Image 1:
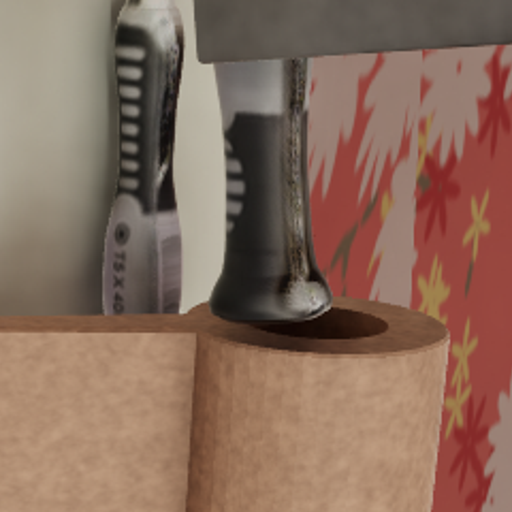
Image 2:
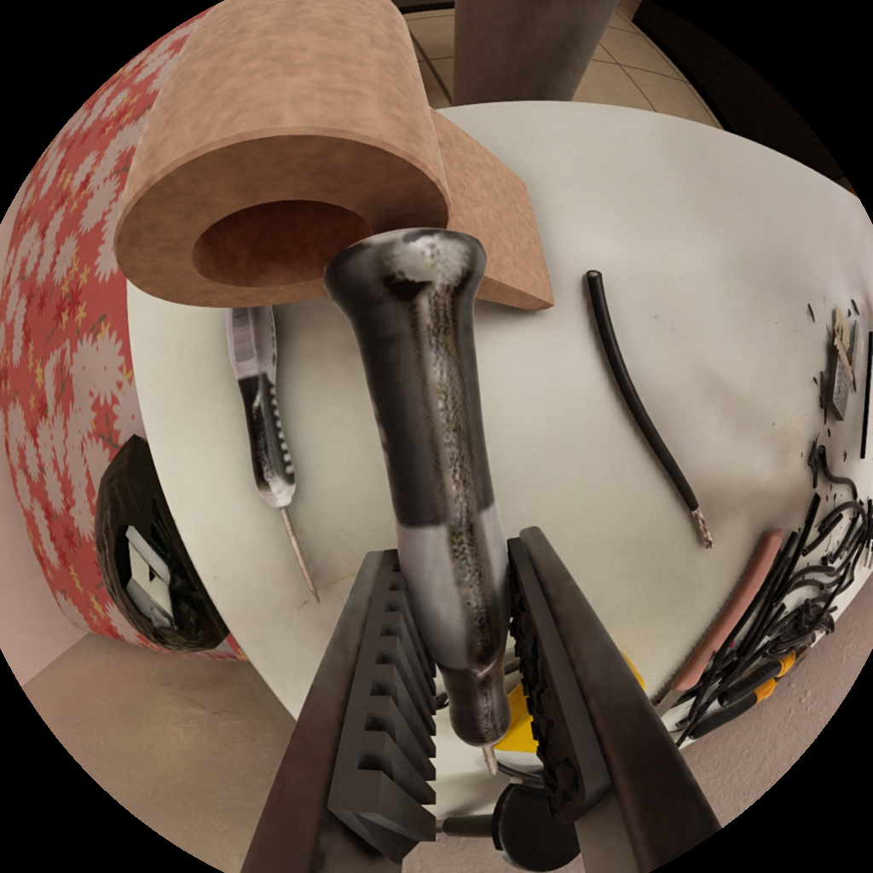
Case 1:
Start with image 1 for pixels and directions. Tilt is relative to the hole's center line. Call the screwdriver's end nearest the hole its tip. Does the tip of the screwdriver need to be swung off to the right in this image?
No.
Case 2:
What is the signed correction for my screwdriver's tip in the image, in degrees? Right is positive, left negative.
-6.1°
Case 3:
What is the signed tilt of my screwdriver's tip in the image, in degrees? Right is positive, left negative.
6.1°
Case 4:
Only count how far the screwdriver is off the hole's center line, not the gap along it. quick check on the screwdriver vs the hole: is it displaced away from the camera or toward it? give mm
toward the camera, 13.5 mm
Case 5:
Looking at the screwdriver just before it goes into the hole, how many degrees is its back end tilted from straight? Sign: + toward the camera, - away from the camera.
-1.9°
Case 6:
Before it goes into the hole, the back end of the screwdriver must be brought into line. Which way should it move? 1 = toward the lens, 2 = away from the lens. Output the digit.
1
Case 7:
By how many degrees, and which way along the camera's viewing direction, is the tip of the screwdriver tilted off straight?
1.9° toward the camera
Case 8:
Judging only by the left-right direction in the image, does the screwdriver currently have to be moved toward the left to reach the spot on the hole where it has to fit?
No
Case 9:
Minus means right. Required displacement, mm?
-7.2 mm
